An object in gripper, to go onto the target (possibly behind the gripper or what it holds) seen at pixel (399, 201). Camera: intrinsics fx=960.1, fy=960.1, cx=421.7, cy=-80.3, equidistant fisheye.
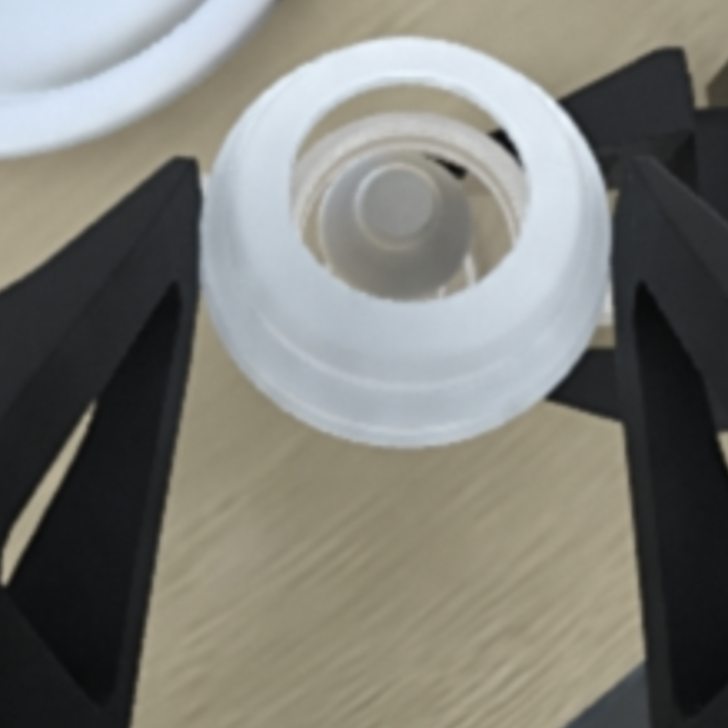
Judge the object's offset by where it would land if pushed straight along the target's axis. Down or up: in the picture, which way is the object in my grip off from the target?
down

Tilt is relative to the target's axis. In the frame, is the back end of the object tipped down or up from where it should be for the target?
up

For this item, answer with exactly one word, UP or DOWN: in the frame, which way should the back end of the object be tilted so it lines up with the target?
DOWN

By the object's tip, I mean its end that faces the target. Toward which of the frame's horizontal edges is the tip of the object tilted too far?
Toward the bottom edge
